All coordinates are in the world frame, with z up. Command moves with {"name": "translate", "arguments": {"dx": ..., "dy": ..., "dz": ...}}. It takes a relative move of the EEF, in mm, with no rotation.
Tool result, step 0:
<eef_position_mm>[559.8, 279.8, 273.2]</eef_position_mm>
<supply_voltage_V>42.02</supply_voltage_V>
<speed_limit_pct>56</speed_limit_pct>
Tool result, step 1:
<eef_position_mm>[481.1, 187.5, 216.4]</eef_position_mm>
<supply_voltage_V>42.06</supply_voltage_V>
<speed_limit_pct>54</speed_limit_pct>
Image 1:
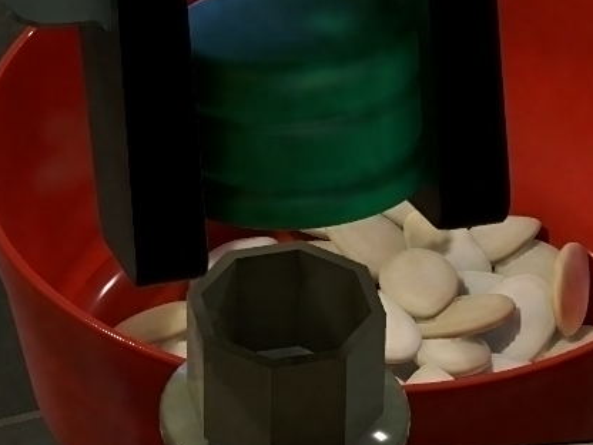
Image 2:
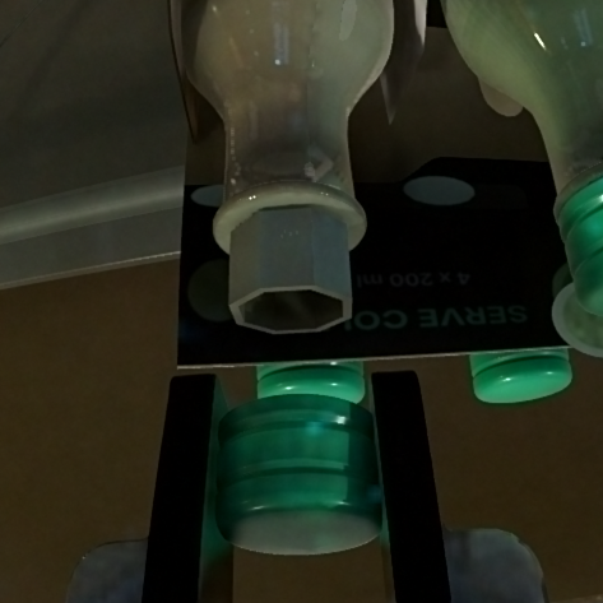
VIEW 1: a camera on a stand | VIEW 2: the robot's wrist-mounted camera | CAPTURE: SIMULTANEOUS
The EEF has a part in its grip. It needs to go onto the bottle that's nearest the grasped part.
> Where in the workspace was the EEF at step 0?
[559.8, 279.8, 273.2]

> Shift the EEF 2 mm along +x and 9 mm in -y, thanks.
{"name": "translate", "arguments": {"dx": 2.0, "dy": -9.0, "dz": 0.0}}

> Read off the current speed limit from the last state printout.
54%

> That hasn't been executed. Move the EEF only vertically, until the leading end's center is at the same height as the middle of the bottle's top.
{"name": "translate", "arguments": {"dx": 0.0, "dy": 0.0, "dz": -19.0}}
